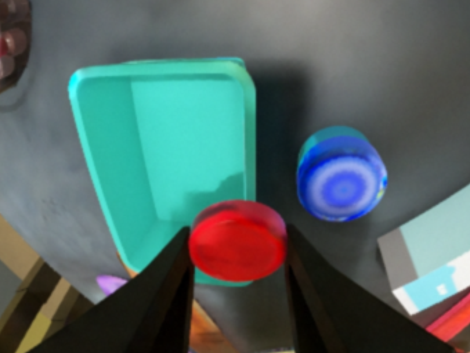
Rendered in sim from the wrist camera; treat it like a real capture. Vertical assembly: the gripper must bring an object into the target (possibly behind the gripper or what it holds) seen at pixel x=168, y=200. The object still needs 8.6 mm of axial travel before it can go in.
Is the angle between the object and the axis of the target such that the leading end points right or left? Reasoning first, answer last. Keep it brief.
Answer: Leading end at (238, 234)
10 mm back along its center line: (238, 255)
If it were straight, that would be at (234, 255)
The difference has a component of 3.6 px right
At about 2.88 px/mm, that's 3.6 / 2.88 = 1.2 mm
Its tail end leans asin(1.2 / 10) = 7° that way, so its leading end points left
So: left
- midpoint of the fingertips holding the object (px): (238, 237)
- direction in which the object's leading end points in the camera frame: [-0.02, -0.46, 0.89]
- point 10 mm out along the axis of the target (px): (160, 217)
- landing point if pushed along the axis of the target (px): (240, 219)
